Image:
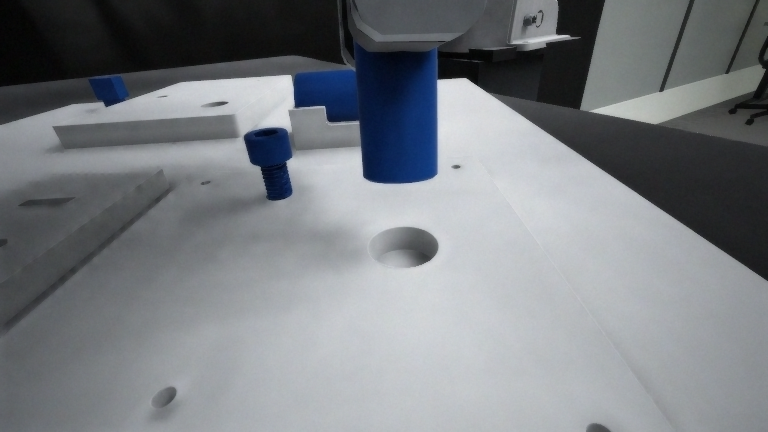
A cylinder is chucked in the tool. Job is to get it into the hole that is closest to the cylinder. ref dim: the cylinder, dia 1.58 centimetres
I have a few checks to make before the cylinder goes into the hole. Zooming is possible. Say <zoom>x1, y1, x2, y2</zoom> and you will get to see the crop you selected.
<zoom>270, 0, 600, 330</zoom>
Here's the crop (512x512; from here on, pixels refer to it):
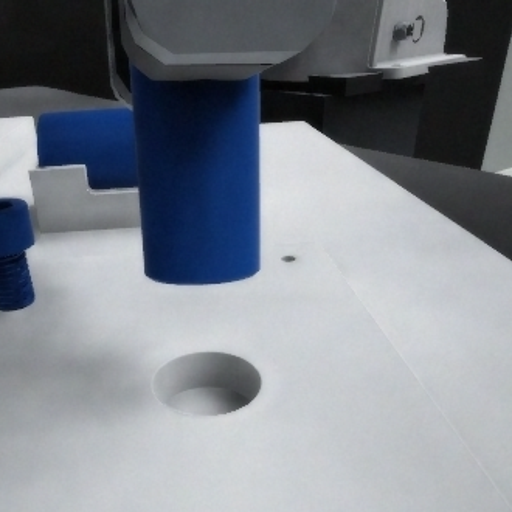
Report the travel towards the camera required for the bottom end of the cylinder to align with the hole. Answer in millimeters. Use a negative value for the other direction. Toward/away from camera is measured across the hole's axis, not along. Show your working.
Lower end at (202, 273), hole at (206, 380)
Gap along the axis ≈ 18.0 mm
Pushed straight in, it lands at (206, 380)
Its miss has a component of 0.2 px farther from the camera
Scale that way ≈ 3.77 px/mm
Offset = 0.2 / 3.77 = 0.1 mm
Final answer: 0.1
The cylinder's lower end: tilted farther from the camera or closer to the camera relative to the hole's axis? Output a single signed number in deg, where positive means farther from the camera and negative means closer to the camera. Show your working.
If it were straight, the cylinder would be seen about 66° from end-on
It's seen about 79° from end-on
Its top leans 79 - 66 = 13° farther from the camera, so its lower end points closer to the camera
Final answer: -13
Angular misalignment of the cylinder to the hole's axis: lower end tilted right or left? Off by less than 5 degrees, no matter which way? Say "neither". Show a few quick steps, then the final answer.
Lower end at (202, 273)
20 mm back along its center line: (196, 116)
If it were straight, that would be at (196, 117)
The difference has a component of 0.1 px left
At about 8.2 px/mm, that's 0.1 / 8.2 = 0.0 mm
Its top leans asin(0.0 / 20) = 0° that way
Final answer: neither
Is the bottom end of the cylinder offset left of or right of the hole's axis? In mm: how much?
0.0 mm
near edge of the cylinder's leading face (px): (202, 285)
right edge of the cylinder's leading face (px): (260, 270)
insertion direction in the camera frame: [0.06, 0.86, 0.51]
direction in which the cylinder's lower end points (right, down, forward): [0.05, 0.95, 0.30]
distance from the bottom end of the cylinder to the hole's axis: 0.0 mm
